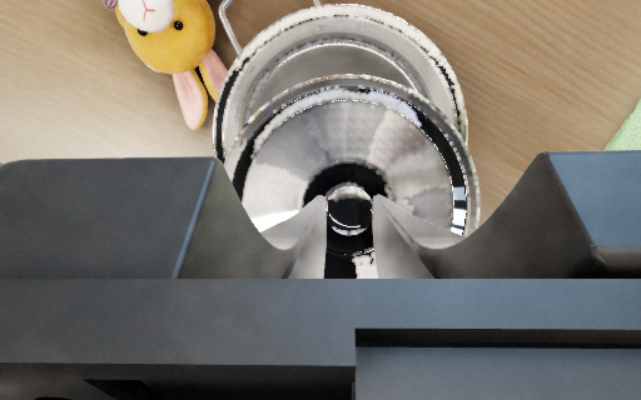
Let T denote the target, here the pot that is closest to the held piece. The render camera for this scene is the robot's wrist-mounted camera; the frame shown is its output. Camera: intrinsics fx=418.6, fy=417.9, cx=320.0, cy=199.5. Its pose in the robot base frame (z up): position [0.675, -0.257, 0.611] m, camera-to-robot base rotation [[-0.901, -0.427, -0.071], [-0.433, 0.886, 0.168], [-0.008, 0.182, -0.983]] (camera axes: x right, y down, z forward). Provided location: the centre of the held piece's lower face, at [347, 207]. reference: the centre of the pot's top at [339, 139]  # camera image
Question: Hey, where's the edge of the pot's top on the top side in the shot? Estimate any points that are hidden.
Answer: [341, 1]
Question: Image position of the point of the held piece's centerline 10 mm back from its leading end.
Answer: [349, 210]
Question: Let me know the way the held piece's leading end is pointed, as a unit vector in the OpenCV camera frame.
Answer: [0.01, -0.10, 1.00]
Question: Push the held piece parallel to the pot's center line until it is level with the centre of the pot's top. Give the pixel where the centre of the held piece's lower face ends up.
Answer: [346, 203]
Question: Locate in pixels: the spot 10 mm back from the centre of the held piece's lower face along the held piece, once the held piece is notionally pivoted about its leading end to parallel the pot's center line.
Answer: [349, 212]
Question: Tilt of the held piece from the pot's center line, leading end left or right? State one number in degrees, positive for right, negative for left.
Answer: 0
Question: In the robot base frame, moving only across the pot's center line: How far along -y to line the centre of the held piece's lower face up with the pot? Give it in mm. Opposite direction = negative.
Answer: 21.5
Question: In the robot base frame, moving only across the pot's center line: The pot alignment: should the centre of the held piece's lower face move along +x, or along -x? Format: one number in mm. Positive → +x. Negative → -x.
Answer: 13.6
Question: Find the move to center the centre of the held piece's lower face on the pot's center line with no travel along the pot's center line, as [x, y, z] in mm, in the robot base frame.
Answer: [13.6, -21.5, 0.0]
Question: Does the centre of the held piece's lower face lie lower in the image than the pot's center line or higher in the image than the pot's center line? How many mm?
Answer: 25.3 mm lower
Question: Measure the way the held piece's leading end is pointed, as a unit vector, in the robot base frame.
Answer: [-0.04, 0.07, -1.00]
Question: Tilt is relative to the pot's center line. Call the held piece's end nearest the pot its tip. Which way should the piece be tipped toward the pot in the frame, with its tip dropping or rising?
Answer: rising
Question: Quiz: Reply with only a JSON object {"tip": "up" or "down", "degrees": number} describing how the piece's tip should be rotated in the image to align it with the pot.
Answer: {"tip": "up", "degrees": 5}
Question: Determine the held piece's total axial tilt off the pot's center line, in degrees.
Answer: 5
